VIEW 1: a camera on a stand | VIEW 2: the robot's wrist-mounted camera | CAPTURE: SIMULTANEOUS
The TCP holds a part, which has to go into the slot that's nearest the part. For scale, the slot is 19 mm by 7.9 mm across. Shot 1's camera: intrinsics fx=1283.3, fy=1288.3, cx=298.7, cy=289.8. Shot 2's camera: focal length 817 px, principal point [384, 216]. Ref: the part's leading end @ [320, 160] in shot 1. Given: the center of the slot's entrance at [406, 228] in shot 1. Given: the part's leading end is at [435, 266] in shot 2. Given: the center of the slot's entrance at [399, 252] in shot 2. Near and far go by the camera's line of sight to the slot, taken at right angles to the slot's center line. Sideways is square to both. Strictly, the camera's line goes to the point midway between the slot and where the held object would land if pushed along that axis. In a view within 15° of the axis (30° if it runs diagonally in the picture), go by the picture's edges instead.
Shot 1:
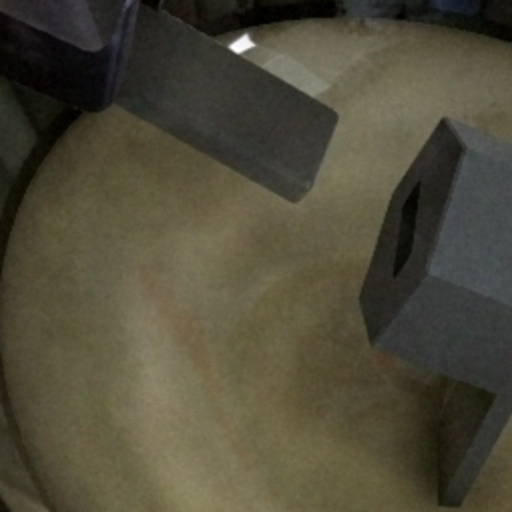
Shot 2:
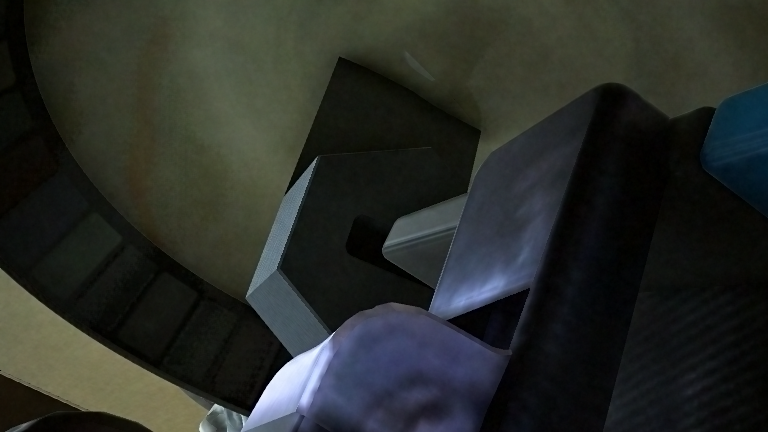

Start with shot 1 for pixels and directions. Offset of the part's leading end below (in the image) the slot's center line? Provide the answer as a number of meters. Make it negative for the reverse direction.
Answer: -0.0055

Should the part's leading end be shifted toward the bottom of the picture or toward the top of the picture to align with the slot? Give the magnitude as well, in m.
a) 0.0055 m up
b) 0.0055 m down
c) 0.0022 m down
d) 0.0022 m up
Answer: b
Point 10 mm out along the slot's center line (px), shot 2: [422, 237]
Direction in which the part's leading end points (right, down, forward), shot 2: [-0.40, 0.16, 0.90]
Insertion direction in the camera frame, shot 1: [0.92, 0.35, 0.18]
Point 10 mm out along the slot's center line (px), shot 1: [354, 208]
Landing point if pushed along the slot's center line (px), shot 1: [425, 201]
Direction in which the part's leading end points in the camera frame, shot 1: [0.86, 0.47, 0.20]
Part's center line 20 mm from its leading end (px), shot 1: [216, 100]

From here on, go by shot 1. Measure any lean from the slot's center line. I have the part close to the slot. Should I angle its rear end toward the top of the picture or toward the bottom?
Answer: Bottom

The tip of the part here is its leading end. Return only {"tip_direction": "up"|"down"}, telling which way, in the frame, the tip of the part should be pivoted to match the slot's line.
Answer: {"tip_direction": "up"}
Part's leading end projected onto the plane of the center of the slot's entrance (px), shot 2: [387, 292]

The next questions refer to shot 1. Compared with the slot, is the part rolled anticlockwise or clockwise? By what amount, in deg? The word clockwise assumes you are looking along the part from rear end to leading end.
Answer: 7° clockwise
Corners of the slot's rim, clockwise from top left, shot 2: [356, 211], [453, 253], [441, 293], [343, 252]

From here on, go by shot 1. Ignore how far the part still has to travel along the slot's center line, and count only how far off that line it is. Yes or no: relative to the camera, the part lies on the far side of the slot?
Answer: No

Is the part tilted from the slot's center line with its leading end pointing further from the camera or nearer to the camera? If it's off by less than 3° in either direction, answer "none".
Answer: none
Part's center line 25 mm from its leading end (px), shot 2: [530, 245]

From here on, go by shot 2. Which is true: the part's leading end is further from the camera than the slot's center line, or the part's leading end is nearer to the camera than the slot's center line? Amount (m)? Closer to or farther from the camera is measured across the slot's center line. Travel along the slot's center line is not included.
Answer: 0.0059 m nearer

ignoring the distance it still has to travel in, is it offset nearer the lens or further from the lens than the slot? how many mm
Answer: nearer the lens, 5.9 mm
